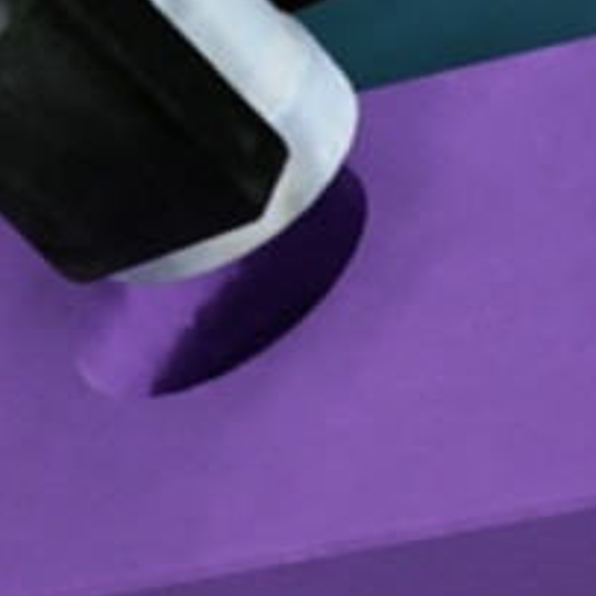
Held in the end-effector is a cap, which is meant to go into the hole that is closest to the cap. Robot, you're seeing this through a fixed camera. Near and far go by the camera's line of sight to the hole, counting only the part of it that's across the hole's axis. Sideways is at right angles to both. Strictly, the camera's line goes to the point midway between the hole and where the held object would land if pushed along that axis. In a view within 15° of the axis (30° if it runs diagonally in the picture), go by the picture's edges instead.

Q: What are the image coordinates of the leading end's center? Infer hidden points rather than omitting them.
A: (222,176)
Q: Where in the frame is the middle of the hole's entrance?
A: (219,274)
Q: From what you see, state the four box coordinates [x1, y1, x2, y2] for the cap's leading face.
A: [85, 67, 361, 289]
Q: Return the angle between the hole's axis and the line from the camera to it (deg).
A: 60°
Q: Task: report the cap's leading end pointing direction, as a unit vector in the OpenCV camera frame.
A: [0.48, 0.69, 0.53]
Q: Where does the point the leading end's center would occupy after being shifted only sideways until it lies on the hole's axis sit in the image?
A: (168,206)
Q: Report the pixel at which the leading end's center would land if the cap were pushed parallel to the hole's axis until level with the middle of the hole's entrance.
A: (273,245)
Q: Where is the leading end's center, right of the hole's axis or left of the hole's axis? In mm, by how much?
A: Right, 4.9 mm
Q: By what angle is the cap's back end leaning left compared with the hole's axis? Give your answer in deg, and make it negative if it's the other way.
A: -1
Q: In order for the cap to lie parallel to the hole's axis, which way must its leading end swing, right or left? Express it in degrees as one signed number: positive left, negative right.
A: -1
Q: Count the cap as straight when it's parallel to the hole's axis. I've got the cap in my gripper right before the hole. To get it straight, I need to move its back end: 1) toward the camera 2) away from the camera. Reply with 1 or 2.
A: 2
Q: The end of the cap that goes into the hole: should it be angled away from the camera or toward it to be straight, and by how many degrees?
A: Toward the camera, 2°
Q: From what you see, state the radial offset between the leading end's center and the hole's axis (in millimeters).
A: 5.0 mm
